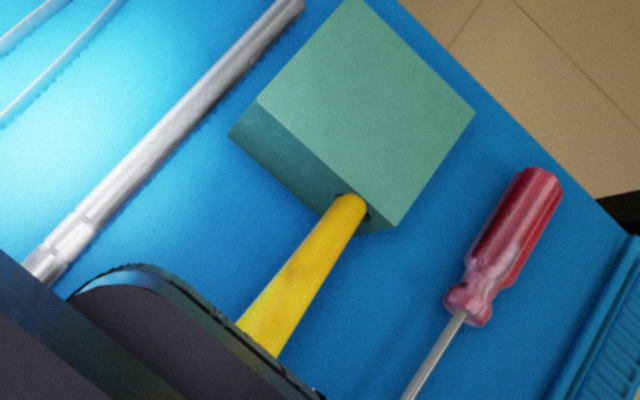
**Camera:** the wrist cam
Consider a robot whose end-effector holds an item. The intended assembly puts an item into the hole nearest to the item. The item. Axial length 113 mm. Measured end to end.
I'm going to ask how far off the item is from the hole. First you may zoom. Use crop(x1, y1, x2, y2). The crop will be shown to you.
crop(240, 130, 440, 330)
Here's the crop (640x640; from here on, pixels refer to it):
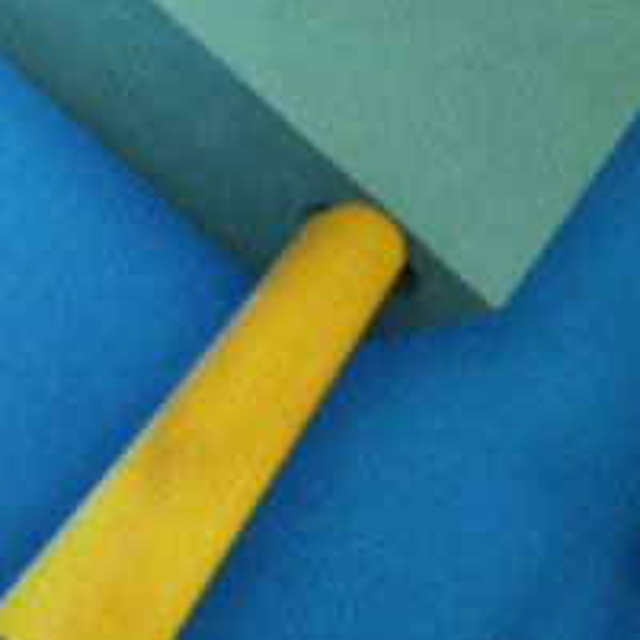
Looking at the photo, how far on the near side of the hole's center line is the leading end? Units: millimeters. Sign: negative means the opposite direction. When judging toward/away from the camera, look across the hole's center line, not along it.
8.1
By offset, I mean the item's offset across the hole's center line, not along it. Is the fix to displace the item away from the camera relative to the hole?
Yes
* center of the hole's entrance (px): (359, 249)
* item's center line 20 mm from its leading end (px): (212, 437)
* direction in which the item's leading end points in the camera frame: [0.57, -0.73, 0.37]
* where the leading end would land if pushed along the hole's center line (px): (379, 213)
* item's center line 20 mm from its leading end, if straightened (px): (211, 438)
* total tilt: 1°
